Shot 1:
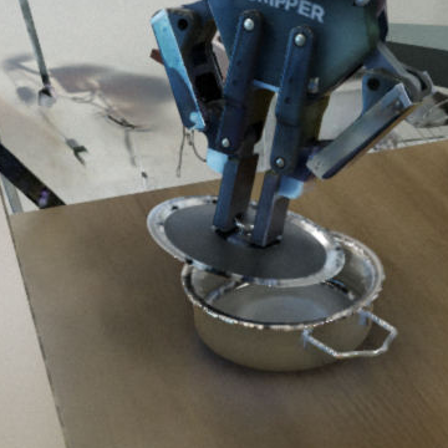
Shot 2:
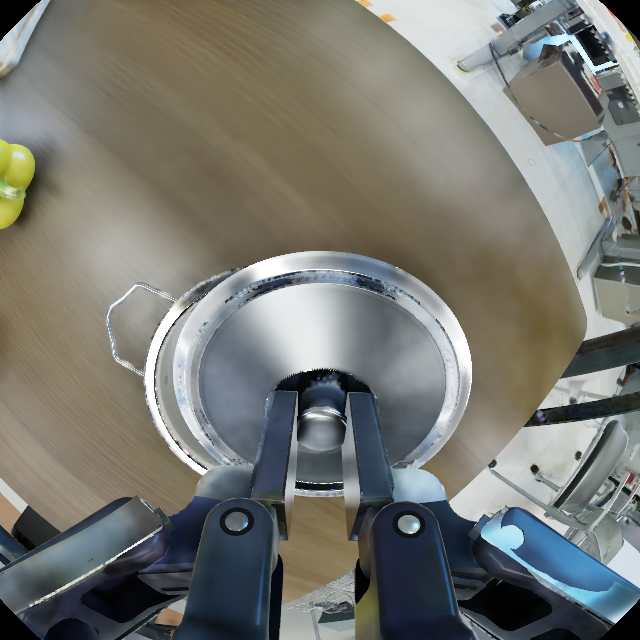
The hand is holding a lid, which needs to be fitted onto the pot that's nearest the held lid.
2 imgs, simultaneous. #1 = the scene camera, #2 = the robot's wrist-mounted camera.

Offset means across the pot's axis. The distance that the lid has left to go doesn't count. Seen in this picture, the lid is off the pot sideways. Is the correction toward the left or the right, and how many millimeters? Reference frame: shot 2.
Toward the left, 17 mm
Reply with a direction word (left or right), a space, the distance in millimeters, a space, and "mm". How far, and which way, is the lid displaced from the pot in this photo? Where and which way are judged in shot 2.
right 17 mm
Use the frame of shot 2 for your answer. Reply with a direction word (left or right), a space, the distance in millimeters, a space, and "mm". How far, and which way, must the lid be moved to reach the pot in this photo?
left 17 mm
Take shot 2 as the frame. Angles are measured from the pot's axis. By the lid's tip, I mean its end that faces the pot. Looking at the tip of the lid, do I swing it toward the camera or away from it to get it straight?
Away
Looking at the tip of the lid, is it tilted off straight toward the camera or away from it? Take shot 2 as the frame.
Toward
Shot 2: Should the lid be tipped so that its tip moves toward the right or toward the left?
Its tip should move toward the left.
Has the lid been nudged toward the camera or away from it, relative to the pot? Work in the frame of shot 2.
Toward it
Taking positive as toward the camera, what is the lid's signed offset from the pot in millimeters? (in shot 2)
+4 mm
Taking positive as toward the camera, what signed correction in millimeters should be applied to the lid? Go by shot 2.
-4 mm
